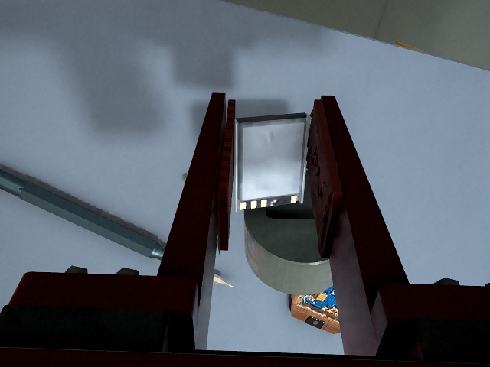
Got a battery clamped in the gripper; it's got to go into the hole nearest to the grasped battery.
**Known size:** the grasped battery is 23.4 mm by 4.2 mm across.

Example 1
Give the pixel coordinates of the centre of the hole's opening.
x=302, y=212
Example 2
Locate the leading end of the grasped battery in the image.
x=268, y=206
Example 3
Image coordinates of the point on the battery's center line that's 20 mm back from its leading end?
x=270, y=150
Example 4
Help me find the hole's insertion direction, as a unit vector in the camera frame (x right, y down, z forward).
[0.01, 0.63, 0.77]
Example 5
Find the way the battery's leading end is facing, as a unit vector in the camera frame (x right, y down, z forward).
[-0.01, 0.88, 0.48]
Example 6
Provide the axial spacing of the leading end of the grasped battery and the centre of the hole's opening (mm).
6
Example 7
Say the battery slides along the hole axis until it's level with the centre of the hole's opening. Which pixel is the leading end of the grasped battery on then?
x=267, y=216
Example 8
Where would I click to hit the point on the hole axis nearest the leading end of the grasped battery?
x=303, y=202
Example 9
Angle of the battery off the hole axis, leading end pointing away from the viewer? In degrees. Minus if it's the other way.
-22
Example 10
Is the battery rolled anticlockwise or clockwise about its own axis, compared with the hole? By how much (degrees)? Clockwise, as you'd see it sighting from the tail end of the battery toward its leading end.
15 deg anticlockwise
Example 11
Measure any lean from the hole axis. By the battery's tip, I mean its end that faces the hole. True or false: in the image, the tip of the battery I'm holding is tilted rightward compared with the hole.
True
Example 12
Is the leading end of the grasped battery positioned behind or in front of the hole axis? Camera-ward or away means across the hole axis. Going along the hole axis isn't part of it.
in front
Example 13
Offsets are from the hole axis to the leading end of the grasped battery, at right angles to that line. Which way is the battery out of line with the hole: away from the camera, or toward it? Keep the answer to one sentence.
It is out of line toward the camera.
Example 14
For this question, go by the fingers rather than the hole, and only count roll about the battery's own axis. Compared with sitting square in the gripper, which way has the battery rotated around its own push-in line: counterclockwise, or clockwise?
It has rotated counterclockwise, by 16 degrees.
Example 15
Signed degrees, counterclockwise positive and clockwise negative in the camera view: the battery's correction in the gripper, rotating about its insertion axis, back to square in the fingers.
-16°
